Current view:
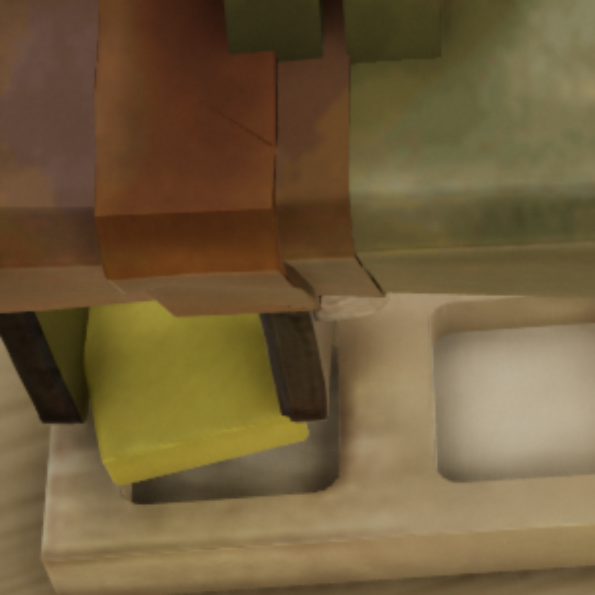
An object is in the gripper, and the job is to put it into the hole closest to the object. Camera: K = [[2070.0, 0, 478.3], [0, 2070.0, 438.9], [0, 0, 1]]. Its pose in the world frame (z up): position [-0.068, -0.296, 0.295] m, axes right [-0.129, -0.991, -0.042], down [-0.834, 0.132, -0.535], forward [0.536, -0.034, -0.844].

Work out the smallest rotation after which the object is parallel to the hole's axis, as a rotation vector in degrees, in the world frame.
[2, 8, 0]
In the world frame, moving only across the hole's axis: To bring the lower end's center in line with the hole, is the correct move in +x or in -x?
-x
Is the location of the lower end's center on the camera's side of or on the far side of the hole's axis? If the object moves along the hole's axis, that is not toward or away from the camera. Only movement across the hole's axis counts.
far side
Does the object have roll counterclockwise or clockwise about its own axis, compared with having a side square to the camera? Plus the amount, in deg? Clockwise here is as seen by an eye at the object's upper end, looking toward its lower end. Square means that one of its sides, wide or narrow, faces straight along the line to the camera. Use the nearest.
9° clockwise
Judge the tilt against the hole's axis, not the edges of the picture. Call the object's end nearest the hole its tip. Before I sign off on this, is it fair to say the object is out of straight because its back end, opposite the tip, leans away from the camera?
No
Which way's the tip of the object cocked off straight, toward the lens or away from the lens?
Away
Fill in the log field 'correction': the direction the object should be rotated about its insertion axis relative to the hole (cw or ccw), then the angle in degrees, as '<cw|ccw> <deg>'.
cw 11
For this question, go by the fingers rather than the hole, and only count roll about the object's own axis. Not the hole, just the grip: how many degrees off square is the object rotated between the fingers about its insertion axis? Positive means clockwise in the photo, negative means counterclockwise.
-14°
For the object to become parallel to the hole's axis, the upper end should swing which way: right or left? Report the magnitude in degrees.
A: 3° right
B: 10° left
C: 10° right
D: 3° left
A
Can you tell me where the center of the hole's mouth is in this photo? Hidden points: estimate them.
[231, 404]
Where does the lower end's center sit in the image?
[196, 384]
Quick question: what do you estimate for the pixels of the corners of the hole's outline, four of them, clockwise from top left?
[127, 322], [337, 308], [340, 491], [118, 506]
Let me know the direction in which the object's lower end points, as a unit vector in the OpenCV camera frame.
[0.05, 0.40, 0.91]
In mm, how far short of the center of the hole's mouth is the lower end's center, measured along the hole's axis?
5.6 mm
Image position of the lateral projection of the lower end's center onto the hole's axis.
[226, 385]
